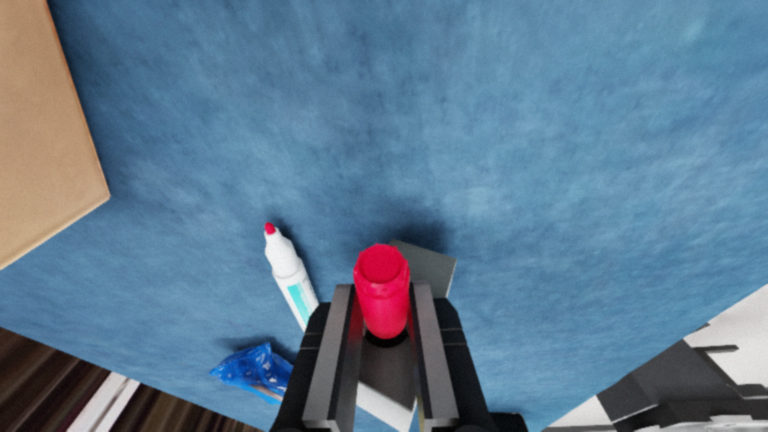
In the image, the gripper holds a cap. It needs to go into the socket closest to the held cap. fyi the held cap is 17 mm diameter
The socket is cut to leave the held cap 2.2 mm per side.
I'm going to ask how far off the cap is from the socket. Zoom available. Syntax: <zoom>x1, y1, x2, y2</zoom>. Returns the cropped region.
<zoom>270, 200, 450, 380</zoom>
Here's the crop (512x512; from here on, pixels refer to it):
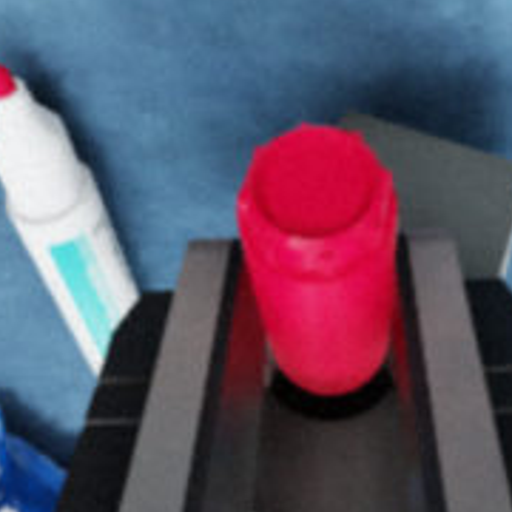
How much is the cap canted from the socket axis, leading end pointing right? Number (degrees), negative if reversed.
1
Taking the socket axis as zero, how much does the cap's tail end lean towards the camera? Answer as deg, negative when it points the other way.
10
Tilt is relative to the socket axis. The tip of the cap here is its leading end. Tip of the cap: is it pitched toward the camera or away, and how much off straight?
Away, 10°
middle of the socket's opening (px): (329, 342)
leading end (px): (329, 331)
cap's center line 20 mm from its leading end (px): (324, 277)
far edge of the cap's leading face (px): (327, 273)
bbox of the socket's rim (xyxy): [256, 276, 403, 421]
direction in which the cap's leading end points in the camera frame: [0.04, 0.65, 0.76]
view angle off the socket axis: 26 degrees
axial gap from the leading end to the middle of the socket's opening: 2.6 mm
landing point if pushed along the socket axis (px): (330, 340)
